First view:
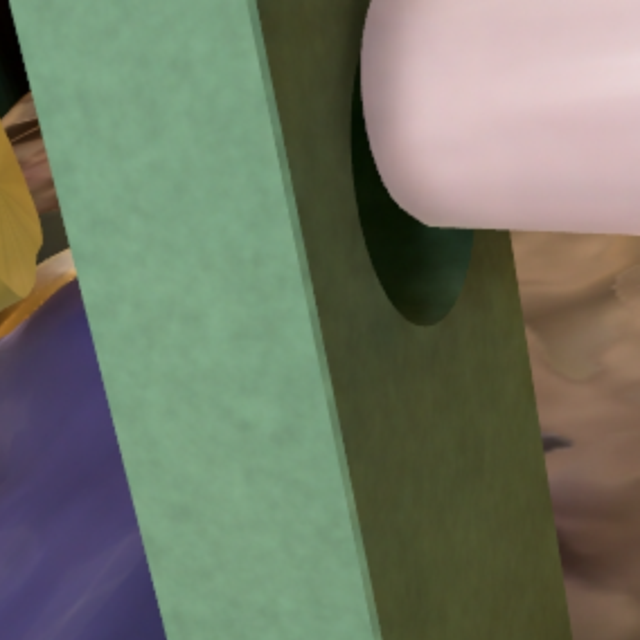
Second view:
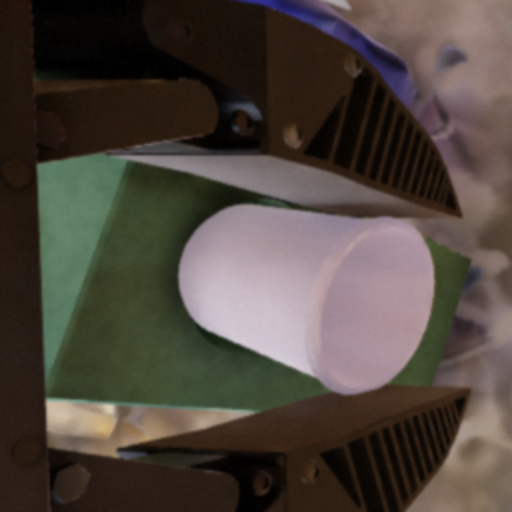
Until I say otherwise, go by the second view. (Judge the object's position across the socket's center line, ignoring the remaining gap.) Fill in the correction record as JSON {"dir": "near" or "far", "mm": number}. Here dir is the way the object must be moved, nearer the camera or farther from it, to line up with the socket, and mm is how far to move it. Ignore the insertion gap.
{"dir": "far", "mm": 8.0}
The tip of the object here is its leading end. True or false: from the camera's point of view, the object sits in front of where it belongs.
True
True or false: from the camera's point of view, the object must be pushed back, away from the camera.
True
